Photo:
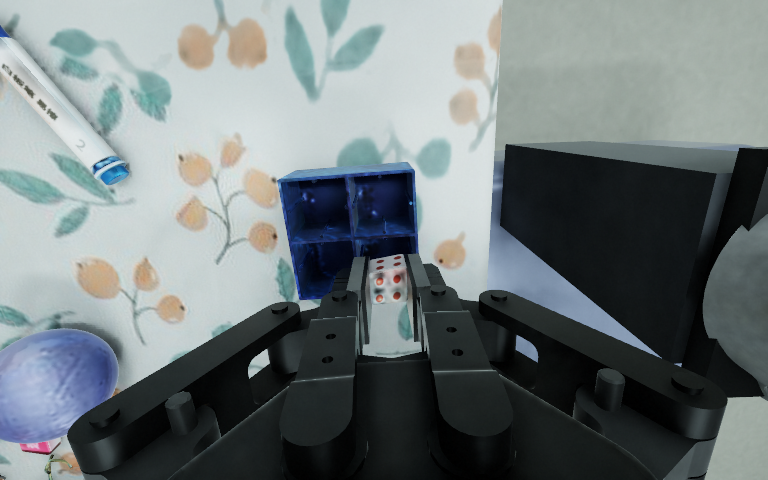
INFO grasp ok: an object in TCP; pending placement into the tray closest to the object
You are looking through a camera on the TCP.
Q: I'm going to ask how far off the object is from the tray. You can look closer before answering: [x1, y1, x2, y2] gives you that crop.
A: [310, 210, 430, 330]
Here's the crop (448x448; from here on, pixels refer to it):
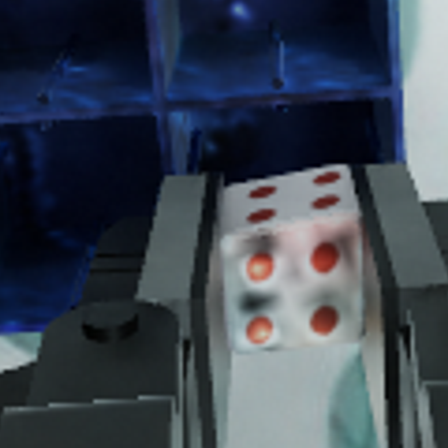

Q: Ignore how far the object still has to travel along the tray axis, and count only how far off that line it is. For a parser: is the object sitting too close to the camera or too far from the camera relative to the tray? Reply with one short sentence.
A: It is too close to the camera.

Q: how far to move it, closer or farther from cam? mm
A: farther, 2.2 mm
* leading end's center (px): (290, 228)
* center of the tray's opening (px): (287, 209)
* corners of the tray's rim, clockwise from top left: (167, 112), (392, 96), (401, 300), (187, 315)
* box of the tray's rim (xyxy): [167, 96, 401, 315]
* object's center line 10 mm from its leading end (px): (292, 263)
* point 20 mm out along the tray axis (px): (291, 273)
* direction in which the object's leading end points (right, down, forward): [-0.02, -0.32, 0.95]
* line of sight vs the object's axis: 24°
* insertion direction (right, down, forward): [-0.01, -0.31, 0.95]
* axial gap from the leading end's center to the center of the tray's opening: 11.9 mm
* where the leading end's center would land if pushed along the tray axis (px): (287, 193)
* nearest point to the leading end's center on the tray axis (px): (289, 245)
